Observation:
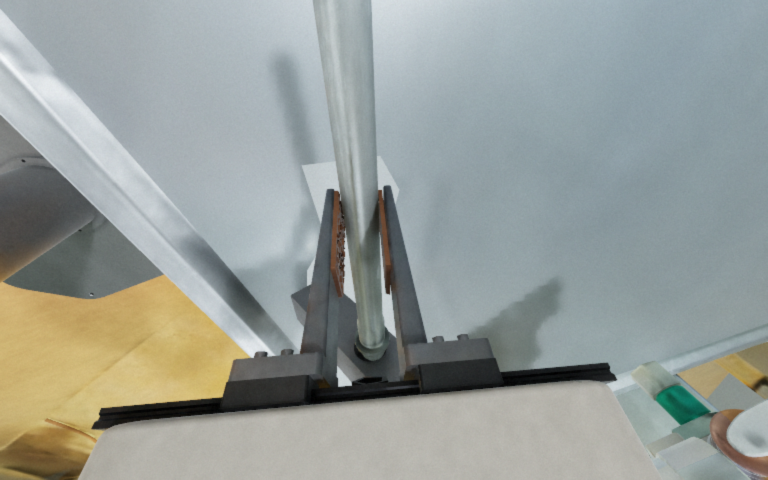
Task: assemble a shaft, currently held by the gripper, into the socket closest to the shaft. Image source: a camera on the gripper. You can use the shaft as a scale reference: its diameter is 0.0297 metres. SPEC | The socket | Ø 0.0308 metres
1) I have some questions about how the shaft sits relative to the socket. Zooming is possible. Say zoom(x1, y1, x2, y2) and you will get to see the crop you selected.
zoom(280, 230, 450, 400)
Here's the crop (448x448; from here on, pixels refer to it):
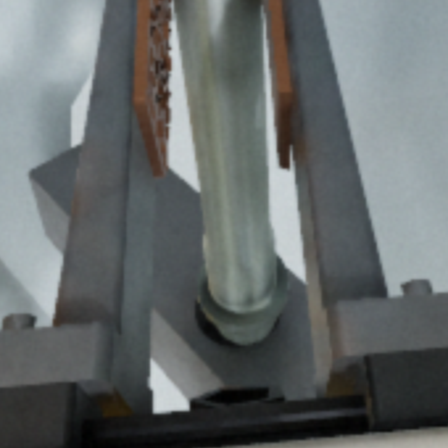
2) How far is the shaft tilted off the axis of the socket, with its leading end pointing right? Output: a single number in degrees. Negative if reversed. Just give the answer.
1
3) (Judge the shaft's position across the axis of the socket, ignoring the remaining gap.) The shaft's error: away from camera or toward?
Toward the camera.
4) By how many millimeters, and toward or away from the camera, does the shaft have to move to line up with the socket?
5 mm away from the camera.
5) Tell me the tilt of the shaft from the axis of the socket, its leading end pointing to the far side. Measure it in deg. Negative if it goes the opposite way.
8
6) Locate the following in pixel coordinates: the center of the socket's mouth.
(238, 306)
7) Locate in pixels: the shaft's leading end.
(245, 315)
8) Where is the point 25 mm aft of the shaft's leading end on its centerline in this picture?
(242, 278)
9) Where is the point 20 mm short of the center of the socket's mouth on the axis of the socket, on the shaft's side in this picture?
(235, 269)
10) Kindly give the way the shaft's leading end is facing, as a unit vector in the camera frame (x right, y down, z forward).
[0.02, 0.75, 0.66]
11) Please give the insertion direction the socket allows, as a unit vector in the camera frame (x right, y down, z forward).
[0.02, 0.84, 0.54]
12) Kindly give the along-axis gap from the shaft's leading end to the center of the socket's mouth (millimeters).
2
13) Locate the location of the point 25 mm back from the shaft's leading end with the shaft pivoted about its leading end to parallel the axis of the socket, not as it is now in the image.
(242, 268)
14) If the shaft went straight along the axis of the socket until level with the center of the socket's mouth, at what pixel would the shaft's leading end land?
(246, 318)
